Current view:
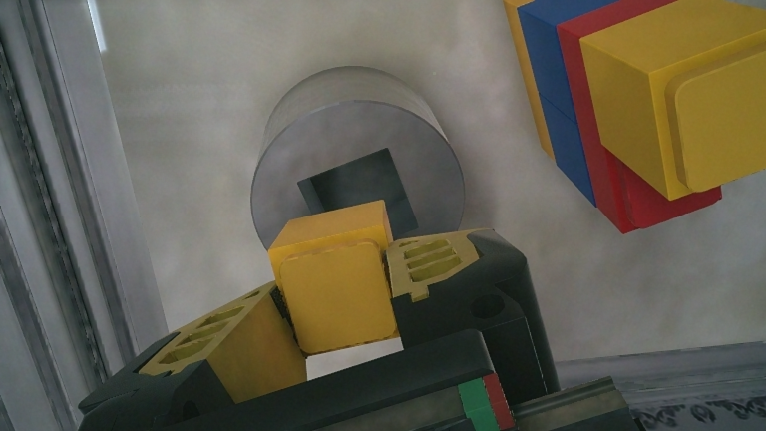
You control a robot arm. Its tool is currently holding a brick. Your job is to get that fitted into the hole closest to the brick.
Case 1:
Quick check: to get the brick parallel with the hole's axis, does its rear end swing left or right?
right

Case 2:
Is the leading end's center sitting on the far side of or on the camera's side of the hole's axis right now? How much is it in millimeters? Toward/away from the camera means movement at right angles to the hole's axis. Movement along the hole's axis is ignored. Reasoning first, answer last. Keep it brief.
Leading end at (347, 255), hole at (359, 205)
Gap along the axis ≈ 13.1 mm
Pushed straight in, it lands at (345, 237)
Its miss has a component of 29.8 px away from the camera
Scale that way ≈ 2.59 px/mm
Offset = 29.8 / 2.59 = 11.5 mm
Final answer: 11.5 mm to the far side

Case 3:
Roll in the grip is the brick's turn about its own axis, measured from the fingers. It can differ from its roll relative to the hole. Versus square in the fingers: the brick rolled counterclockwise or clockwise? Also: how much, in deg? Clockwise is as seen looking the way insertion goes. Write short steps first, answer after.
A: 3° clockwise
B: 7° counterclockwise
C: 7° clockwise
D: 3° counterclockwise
Across its leading end, its midline runs from (300, 266) to (394, 245)
Square in the fingers, that would run from (302, 271) to (392, 240)
So it's rolled about 7° clockwise
Final answer: C

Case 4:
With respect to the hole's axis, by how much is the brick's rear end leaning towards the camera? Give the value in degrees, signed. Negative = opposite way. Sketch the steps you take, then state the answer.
Leading end at (347, 255)
30 mm back along its center line: (341, 284)
If it were straight, that would be at (351, 308)
The difference has a component of 23.3 px towards the camera
At about 2.95 px/mm, that's 23.3 / 2.95 = 7.9 mm
Its rear end leans asin(7.9 / 30) = 15° that way, so its leading end points away from the camera
Final answer: 15

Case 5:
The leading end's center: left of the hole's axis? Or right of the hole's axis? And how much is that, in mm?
6.0 mm left

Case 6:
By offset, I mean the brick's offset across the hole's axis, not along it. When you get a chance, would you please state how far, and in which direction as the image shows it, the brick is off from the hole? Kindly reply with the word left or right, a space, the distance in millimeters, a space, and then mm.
left 6.0 mm

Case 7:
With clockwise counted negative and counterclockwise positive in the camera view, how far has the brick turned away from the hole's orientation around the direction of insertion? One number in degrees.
-8°

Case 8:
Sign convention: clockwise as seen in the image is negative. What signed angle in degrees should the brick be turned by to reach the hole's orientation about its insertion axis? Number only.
8

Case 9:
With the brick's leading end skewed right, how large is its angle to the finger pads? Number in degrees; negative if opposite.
-1
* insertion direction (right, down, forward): [-0.09, -0.44, 0.89]
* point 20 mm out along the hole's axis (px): (363, 233)
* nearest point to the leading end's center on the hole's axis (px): (362, 223)
